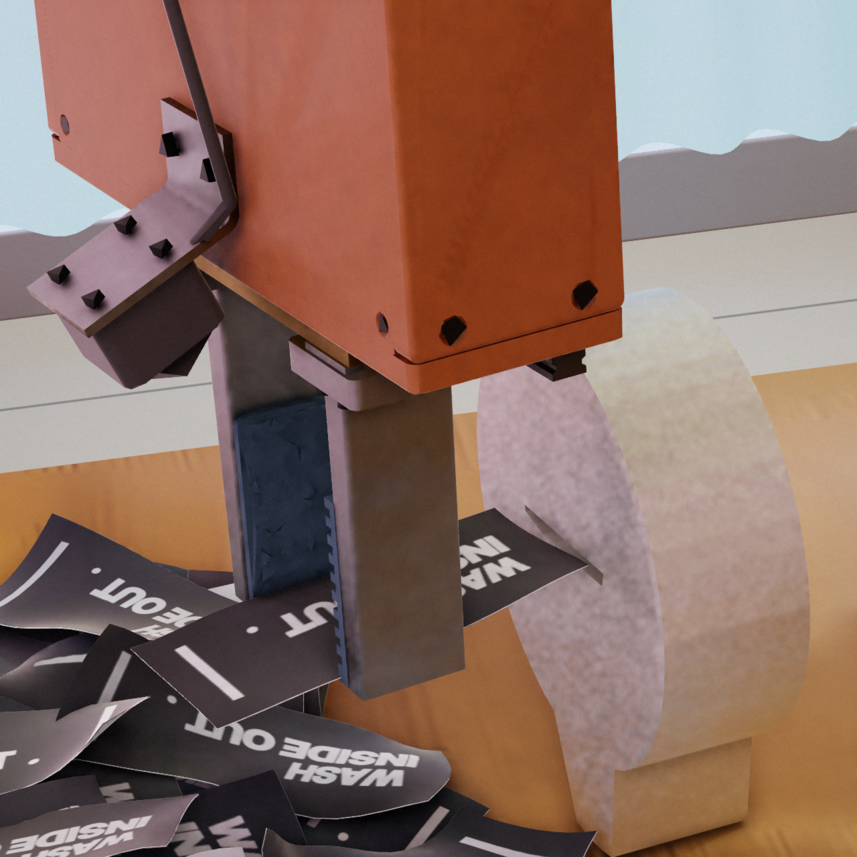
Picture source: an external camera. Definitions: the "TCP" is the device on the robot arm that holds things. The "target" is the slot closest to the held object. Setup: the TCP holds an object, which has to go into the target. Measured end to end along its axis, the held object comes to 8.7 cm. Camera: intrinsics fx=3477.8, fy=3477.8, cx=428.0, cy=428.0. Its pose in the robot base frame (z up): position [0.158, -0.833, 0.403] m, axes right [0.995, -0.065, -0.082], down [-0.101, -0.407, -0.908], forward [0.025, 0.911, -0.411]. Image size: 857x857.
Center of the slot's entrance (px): (563, 546)
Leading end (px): (544, 538)
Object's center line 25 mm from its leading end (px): (441, 580)
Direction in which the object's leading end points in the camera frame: [0.86, -0.33, 0.38]
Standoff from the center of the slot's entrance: 1.7 mm
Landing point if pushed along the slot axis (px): (552, 536)
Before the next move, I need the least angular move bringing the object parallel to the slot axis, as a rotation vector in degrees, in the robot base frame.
[-1, 4, -8]
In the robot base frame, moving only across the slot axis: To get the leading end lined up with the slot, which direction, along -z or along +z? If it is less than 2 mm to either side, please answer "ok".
ok
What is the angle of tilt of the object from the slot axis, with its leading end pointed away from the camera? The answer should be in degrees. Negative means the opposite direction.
5
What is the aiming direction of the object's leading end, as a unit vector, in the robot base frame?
[0.90, 0.43, 0.07]
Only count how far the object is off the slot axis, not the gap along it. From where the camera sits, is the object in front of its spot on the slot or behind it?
behind
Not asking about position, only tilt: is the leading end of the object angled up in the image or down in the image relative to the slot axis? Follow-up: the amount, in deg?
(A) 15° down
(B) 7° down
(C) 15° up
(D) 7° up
D
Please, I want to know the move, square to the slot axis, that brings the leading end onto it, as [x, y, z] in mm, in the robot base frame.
[1.9, -5.8, 0.4]
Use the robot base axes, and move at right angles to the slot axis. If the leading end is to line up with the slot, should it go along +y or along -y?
-y
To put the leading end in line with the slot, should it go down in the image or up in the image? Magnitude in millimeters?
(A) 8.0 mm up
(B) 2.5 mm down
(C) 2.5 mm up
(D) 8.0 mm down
B
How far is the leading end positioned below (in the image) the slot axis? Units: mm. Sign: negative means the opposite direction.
-2.5
